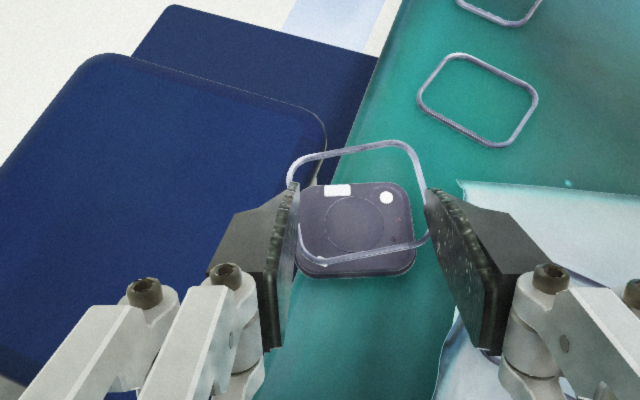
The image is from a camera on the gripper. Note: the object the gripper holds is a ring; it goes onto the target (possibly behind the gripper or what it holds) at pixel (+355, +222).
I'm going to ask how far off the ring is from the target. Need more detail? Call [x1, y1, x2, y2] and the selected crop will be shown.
[270, 80, 500, 310]
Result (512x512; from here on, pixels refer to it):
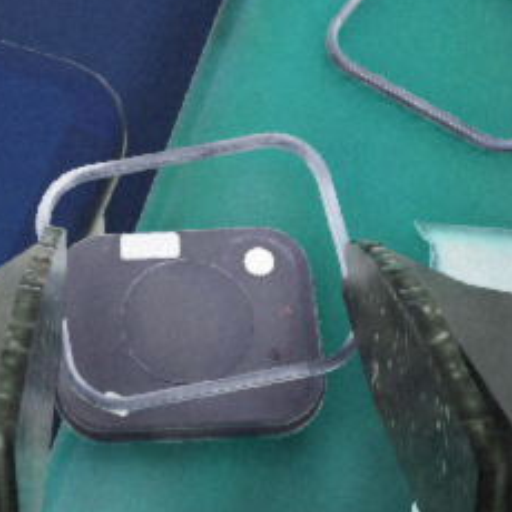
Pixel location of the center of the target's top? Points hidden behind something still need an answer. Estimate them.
(191, 318)
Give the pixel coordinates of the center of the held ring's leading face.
(197, 268)
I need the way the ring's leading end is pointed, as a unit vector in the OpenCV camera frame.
[0.03, 0.30, 0.95]
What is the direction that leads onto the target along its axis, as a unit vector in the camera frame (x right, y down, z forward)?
[0.04, 0.41, 0.91]
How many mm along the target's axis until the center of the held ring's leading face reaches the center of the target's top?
12.1 mm
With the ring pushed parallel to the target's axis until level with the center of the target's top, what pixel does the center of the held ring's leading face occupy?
(194, 300)
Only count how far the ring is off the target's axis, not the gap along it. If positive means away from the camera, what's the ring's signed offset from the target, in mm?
+3.1 mm
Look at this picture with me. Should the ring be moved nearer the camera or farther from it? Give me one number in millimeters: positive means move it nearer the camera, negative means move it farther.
+3.1 mm
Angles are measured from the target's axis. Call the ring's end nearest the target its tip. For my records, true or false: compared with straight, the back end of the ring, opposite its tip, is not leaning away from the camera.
True
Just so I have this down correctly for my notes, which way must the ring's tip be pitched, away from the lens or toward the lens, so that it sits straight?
Toward
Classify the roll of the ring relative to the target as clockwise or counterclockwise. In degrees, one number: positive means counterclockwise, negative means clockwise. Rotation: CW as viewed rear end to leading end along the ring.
11
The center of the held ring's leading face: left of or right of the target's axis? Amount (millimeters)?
Right, 0.2 mm
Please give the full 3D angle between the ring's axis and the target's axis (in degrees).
7°
